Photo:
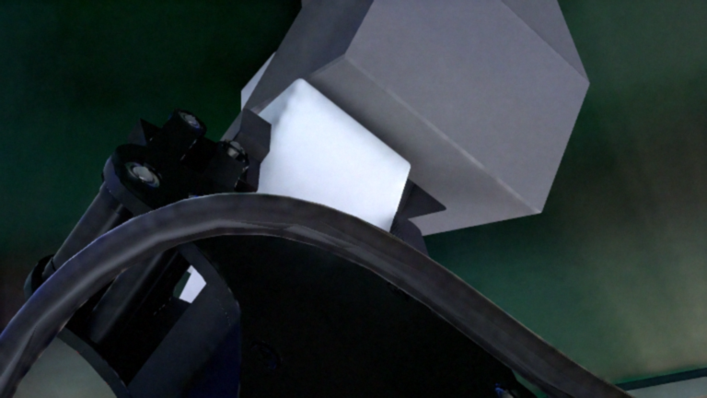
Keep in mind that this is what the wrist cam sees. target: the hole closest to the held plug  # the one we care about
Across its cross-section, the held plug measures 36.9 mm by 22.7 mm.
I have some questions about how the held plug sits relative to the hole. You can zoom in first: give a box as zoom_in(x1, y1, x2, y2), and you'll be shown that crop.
zoom_in(180, 0, 550, 370)
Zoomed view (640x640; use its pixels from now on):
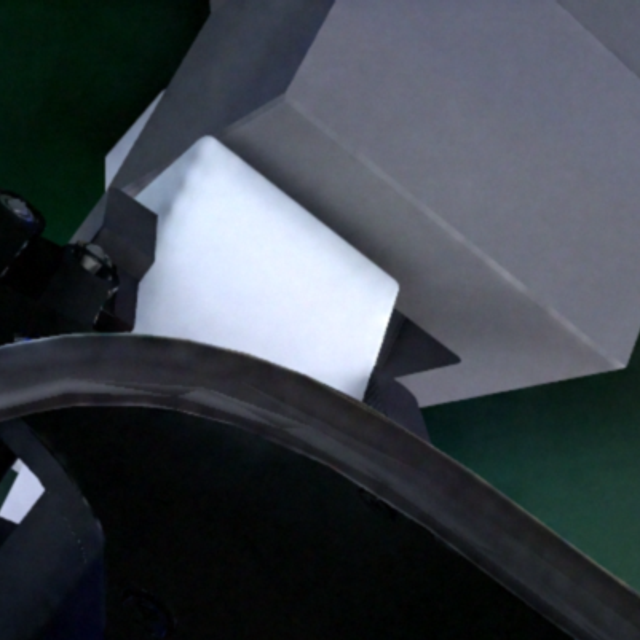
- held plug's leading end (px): (263, 243)
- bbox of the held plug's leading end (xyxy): [124, 128, 404, 344]
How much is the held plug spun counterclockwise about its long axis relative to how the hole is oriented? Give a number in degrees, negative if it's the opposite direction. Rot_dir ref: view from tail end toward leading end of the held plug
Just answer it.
1.6
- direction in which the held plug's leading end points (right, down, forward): [0.27, -0.73, 0.63]
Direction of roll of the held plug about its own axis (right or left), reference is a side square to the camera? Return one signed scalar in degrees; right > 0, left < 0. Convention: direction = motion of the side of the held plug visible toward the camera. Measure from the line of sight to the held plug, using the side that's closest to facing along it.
21.4
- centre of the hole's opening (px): (328, 306)
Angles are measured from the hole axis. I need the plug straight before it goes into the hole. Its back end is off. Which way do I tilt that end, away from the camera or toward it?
Away from the camera.
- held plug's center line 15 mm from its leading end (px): (233, 315)
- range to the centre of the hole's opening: 22.8 cm
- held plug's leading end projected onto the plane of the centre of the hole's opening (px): (275, 219)
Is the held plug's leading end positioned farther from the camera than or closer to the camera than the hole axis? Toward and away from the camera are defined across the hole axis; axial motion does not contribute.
closer
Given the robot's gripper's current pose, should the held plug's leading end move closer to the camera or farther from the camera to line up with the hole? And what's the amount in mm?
farther, 18.6 mm
